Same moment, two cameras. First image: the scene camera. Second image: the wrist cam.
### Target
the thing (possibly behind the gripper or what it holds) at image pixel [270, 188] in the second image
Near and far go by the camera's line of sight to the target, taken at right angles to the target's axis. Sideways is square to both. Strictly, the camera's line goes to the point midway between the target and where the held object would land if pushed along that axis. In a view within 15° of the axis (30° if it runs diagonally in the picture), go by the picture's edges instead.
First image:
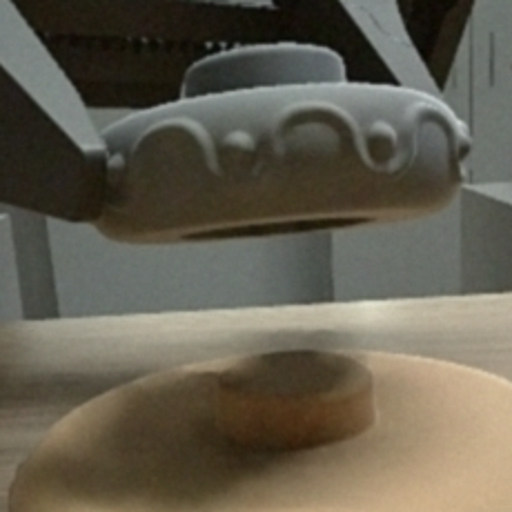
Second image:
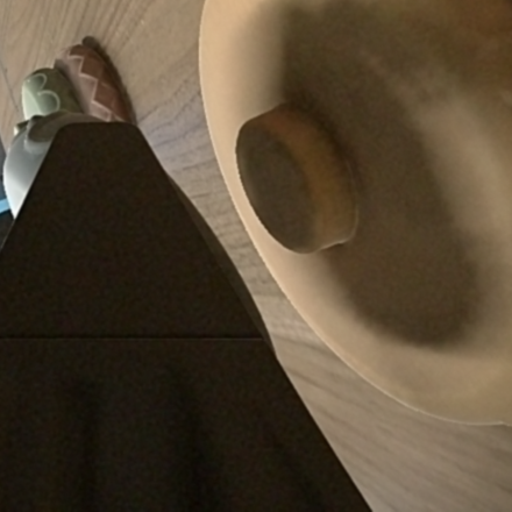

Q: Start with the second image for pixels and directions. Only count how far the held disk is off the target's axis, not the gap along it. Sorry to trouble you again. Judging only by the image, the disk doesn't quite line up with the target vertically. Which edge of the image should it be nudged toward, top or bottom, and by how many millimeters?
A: Top, 4 mm
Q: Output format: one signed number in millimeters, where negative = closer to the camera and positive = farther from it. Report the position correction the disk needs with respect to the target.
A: 1
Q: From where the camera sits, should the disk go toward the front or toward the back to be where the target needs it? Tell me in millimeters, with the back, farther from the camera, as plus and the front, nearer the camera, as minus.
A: +1 mm
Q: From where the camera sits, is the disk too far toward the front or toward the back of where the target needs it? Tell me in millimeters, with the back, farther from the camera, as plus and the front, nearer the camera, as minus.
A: -1 mm
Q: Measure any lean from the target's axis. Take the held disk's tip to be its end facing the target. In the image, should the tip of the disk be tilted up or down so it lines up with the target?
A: down
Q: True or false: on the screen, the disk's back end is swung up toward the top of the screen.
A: False
